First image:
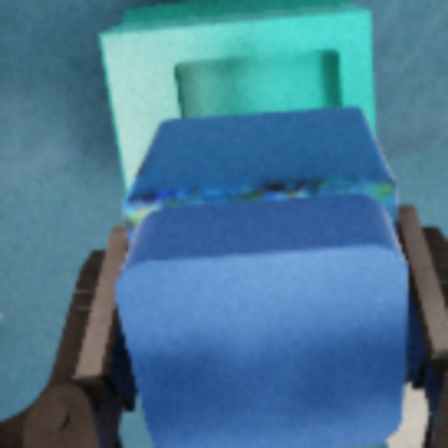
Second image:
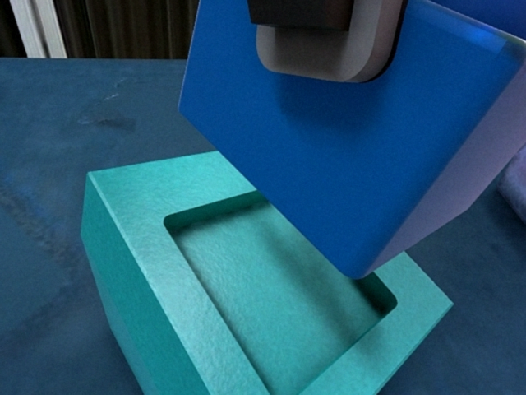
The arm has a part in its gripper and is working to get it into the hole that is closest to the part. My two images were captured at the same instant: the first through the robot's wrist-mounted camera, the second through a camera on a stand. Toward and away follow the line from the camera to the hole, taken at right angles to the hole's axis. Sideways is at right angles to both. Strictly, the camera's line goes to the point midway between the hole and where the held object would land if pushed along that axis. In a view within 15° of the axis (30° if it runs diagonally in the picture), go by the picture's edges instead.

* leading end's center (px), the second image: [330, 160]
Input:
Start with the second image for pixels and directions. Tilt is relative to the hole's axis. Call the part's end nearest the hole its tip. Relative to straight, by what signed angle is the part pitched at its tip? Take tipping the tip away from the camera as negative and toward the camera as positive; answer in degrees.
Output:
+4°
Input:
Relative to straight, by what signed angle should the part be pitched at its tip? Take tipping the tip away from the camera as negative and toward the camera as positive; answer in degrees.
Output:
-4°
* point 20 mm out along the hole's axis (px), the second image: [317, 228]
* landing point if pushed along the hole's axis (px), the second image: [272, 242]
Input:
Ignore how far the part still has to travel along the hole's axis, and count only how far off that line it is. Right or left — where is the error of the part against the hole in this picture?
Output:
Left
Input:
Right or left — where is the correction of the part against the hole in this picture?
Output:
Right
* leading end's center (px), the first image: [268, 200]
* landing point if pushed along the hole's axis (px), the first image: [266, 155]
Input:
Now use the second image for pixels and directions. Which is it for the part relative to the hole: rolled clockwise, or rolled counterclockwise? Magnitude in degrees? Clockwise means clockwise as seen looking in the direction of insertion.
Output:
1 degree clockwise
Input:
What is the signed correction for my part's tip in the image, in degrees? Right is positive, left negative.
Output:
-7°
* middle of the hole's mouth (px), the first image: [264, 133]
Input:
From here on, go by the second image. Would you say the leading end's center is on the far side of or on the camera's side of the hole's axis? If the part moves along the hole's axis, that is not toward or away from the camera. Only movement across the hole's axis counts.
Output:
far side
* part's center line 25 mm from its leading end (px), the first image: [268, 251]
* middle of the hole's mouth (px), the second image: [288, 263]
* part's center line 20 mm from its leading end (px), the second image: [364, 94]
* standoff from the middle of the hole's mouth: 40 mm
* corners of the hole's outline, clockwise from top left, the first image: [173, 62], [339, 47], [347, 199], [193, 214]
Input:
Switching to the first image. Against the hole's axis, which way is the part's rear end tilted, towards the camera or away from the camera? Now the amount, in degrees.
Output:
8 degrees away
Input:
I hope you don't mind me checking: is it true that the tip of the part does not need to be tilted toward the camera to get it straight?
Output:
Yes
